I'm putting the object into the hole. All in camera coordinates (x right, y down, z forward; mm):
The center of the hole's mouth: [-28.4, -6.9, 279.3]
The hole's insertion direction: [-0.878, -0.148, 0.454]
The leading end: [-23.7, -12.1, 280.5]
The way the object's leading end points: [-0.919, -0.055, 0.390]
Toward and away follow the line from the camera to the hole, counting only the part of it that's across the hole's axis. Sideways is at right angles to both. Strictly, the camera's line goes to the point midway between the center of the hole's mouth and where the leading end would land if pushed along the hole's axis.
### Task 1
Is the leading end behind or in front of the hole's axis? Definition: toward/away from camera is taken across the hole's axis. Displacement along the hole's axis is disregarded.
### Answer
Behind

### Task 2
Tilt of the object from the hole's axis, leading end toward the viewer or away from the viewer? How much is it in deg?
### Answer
Toward, 4°

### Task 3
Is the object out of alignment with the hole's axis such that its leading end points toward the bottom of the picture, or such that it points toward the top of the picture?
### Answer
Down

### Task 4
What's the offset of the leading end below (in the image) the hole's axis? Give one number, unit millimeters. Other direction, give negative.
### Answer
-5.9
